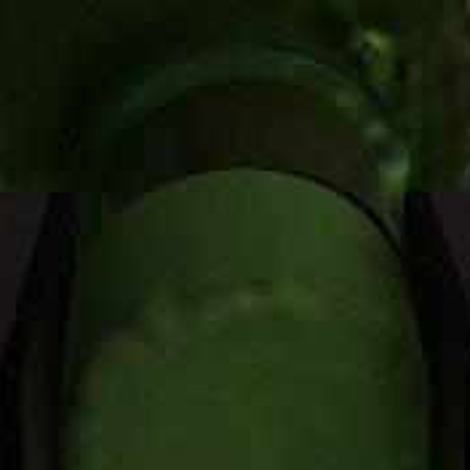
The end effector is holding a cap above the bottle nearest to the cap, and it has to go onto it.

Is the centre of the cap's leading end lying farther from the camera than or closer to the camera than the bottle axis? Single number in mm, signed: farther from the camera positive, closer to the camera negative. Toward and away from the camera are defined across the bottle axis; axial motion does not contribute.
0
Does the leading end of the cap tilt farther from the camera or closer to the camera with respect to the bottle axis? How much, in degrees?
4 degrees farther
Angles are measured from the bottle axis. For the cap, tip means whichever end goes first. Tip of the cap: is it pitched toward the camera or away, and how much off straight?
Away, 4°
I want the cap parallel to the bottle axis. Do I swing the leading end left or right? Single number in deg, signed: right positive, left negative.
-1
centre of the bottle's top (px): [255, 301]
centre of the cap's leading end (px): [239, 324]
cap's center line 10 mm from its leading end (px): [244, 388]
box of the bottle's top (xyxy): [102, 167, 406, 426]
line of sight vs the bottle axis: 33 degrees
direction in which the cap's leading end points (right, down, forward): [-0.06, -0.34, 0.94]
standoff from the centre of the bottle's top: 3 mm
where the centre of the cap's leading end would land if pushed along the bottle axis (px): [237, 306]
